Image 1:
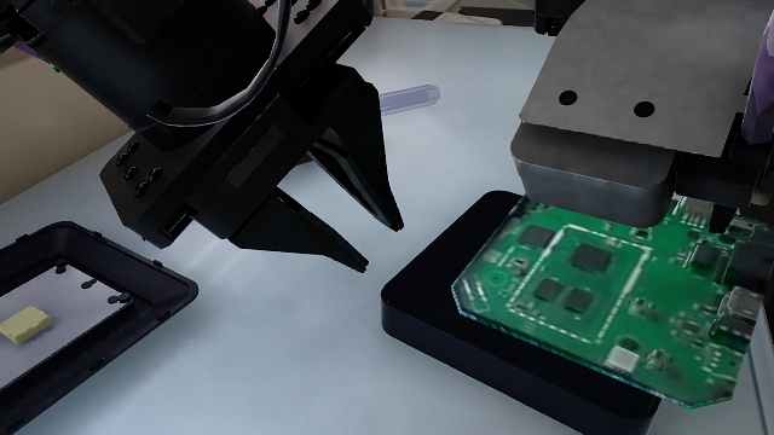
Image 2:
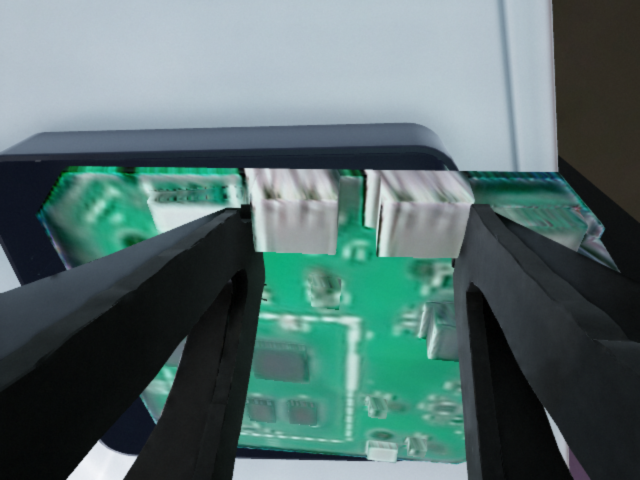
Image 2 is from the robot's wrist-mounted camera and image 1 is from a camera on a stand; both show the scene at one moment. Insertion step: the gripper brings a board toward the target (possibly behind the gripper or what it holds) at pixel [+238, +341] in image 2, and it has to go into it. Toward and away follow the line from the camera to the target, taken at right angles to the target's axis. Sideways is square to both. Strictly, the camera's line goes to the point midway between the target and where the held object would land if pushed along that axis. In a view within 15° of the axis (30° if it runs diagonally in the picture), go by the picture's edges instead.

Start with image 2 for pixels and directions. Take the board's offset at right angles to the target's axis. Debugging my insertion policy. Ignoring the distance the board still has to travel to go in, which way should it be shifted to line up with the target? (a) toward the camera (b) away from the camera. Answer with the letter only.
b
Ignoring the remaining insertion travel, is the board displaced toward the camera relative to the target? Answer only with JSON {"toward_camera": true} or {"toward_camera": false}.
{"toward_camera": true}
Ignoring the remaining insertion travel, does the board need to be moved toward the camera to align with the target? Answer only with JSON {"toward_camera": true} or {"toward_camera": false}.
{"toward_camera": false}
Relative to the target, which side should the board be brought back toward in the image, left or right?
Left
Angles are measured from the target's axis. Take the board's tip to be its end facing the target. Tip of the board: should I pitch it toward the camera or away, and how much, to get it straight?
Away, 9°
